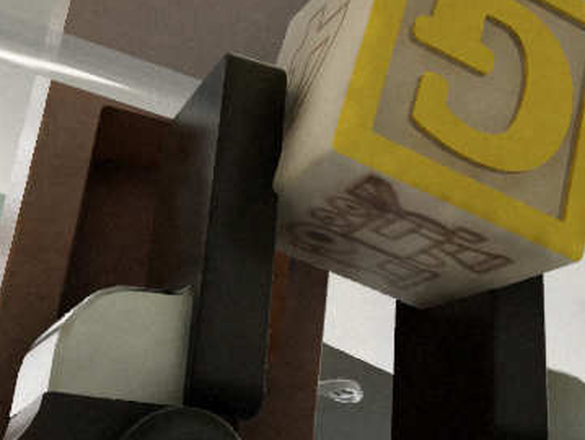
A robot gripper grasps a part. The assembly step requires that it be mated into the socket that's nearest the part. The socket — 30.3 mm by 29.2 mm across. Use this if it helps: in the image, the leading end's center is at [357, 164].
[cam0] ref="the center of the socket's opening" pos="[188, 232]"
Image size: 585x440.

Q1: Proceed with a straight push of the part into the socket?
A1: Not yet. Tilt the part's tail end 4° up in the image, pivoting on its leading end. Twist it 9° counterclockwise, as seen from its tail end. Shift the part 15.4 mm left and 4.9 mm down in the image. Then slide it straight in.
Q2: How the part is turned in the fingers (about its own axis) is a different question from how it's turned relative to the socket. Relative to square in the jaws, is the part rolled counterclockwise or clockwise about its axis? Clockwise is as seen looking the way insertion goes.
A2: clockwise
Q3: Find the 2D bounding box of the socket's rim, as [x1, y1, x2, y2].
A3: [55, 103, 301, 363]
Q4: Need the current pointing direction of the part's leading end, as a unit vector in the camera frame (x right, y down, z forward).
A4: [-0.44, 0.29, 0.85]
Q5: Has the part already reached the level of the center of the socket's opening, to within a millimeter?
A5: no
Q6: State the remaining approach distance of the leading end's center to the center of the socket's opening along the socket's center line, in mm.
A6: 20.0 mm
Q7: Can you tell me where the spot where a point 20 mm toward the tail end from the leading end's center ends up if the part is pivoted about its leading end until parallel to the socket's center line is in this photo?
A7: [436, 99]
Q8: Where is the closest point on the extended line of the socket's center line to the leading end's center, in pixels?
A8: [238, 181]
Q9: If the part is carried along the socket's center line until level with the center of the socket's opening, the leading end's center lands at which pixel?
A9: [296, 214]
